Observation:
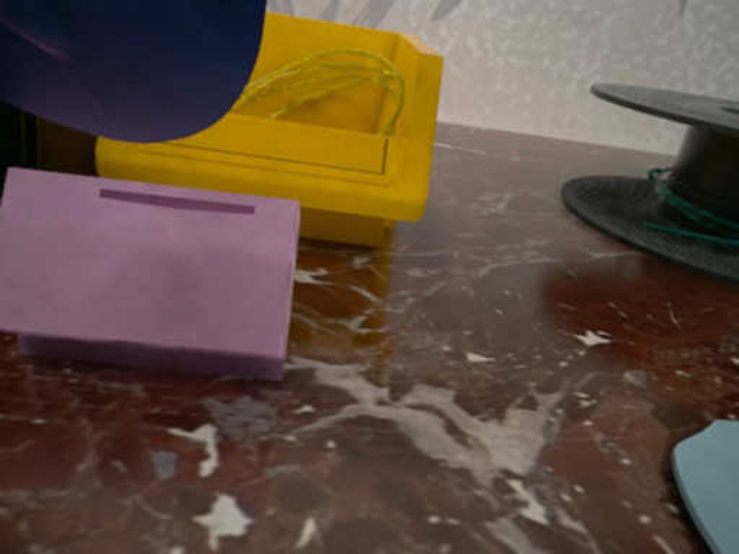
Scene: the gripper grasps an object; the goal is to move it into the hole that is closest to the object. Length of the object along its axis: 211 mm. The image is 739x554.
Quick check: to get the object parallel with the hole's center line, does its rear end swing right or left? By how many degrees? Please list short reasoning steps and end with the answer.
Leading end at (129, 139)
30 mm back along its center line: (61, 52)
If it were straight, that would be at (63, 60)
The difference has a component of 2.9 px left
At about 7.59 px/mm, that's 2.9 / 7.59 = 0.4 mm
Its rear end leans asin(0.4 / 30) = 1° that way, so its leading end points right
=> 1° right
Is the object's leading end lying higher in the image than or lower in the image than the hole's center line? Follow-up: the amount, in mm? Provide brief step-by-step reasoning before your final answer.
Leading end at (129, 139), hole at (177, 203)
Gap along the axis ≈ 29.8 mm
Pushed straight in, it lands at (167, 185)
Its miss has a component of 17.6 px up in the image
Scale that way ≈ 4.11 px/mm
Offset = 17.6 / 4.11 = 4.3 mm
=> 4.3 mm higher
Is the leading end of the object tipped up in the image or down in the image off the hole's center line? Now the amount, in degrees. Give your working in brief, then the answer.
Leading end at (129, 139)
30 mm back along its center line: (61, 52)
If it were straight, that would be at (63, 60)
The difference has a component of 8.3 px up in the image
At about 6.84 px/mm, that's 8.3 / 6.84 = 1.2 mm
Its rear end leans asin(1.2 / 30) = 2° that way, so its leading end points down in the image
=> 2° down
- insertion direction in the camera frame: [-0.10, 0.14, 0.99]
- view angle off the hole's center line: 19°
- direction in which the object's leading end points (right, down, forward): [-0.08, 0.18, 0.98]
